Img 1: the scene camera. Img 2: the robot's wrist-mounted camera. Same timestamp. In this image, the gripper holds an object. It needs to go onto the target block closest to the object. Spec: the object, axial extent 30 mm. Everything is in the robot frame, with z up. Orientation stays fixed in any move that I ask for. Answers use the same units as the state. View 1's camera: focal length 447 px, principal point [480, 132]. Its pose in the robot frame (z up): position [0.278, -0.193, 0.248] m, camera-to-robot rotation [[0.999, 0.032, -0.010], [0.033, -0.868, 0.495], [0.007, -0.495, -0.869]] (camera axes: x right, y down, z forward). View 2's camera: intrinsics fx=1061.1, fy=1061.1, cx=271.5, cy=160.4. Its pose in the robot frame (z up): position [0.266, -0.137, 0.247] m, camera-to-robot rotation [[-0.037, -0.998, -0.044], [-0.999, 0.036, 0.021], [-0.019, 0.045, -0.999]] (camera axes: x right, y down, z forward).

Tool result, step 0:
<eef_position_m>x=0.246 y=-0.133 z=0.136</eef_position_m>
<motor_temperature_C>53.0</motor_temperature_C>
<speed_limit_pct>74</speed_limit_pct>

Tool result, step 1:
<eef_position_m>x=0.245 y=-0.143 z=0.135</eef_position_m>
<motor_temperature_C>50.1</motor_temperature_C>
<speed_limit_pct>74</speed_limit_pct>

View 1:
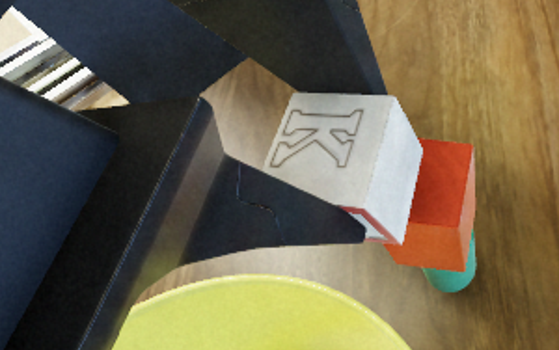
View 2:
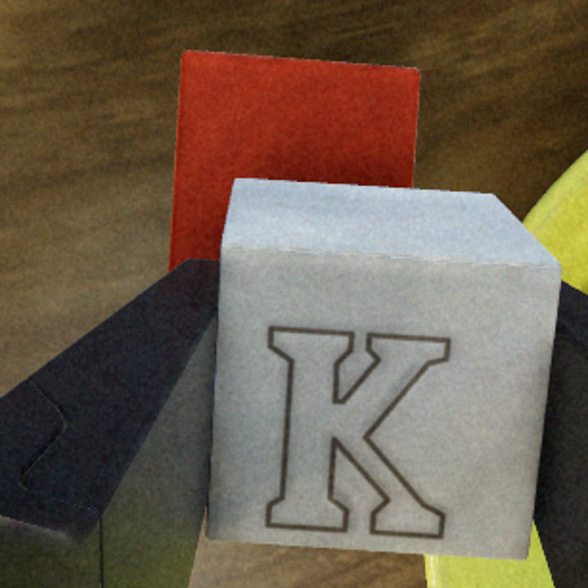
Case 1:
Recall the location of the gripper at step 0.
x=0.246 y=-0.133 z=0.136
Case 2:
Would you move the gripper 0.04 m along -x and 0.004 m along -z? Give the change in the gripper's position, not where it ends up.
x=-0.040 y=0.000 z=-0.004
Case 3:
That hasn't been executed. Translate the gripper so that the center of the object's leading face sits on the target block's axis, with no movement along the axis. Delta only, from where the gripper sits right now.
x=0.014 y=0.007 z=0.000
